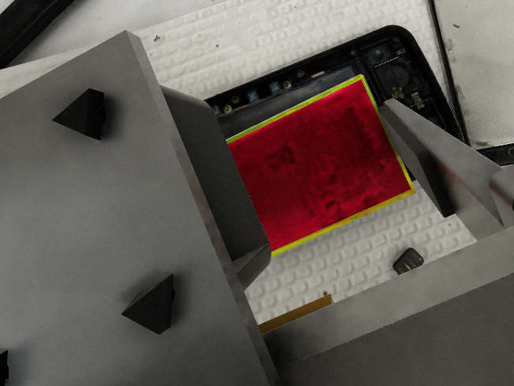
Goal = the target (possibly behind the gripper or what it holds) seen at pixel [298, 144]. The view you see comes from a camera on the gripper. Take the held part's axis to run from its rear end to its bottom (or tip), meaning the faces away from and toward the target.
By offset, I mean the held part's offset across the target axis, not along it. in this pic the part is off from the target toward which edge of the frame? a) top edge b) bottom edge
b

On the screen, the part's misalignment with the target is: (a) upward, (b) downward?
(b) downward

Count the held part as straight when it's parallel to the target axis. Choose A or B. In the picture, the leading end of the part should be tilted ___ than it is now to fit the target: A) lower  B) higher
A

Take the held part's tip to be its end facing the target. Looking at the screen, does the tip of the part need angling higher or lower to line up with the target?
Lower

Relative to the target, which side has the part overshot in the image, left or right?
Left

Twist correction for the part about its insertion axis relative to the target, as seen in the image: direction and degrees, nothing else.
clockwise 3.1°

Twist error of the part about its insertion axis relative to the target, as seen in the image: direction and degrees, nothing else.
counterclockwise 3.1°
